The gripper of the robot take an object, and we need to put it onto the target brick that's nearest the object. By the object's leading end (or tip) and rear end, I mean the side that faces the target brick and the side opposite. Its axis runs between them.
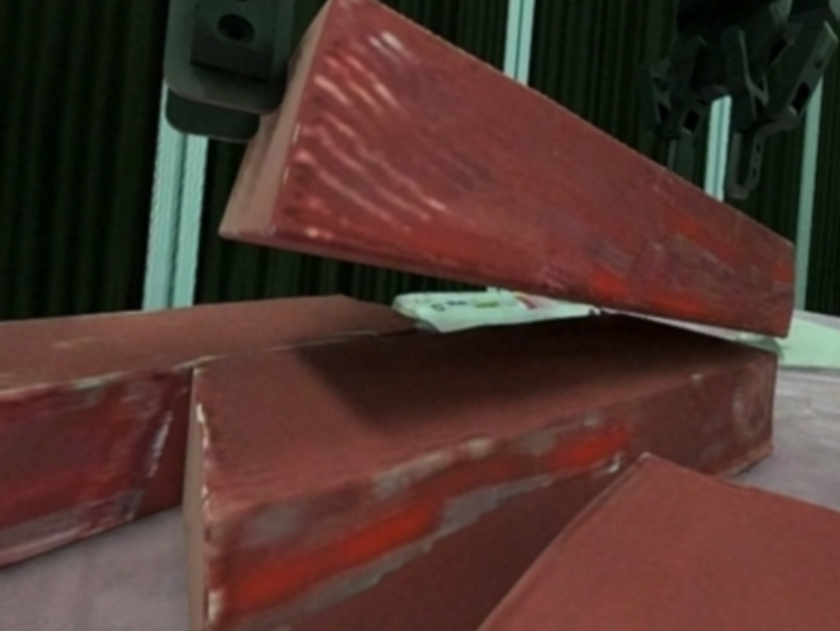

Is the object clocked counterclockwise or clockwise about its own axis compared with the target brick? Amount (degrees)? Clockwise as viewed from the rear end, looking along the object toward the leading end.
Counterclockwise, 1°
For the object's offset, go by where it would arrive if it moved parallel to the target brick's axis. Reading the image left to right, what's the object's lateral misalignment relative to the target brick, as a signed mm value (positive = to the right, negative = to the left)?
+5.7 mm
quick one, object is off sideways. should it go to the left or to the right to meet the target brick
to the left
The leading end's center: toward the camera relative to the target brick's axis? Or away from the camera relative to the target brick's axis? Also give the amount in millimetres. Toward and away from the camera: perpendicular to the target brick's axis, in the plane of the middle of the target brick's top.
Hard to tell from this view: somewhere between 6.0 mm toward and 5.0 mm away. I'd look again from closer, or from another side.
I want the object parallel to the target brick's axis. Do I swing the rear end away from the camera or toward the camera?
Toward
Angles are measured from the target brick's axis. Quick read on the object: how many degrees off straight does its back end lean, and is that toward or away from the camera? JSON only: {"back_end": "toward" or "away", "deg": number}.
{"back_end": "away", "deg": 10}
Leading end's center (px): (558, 298)
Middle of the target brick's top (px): (541, 352)
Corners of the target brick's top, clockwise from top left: (192, 352), (620, 310), (782, 351), (206, 526)
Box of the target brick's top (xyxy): [192, 310, 782, 526]
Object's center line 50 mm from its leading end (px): (577, 193)
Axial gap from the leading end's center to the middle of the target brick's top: 25.3 mm
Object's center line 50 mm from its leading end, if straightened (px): (566, 188)
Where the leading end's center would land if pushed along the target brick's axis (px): (553, 353)
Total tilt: 11°
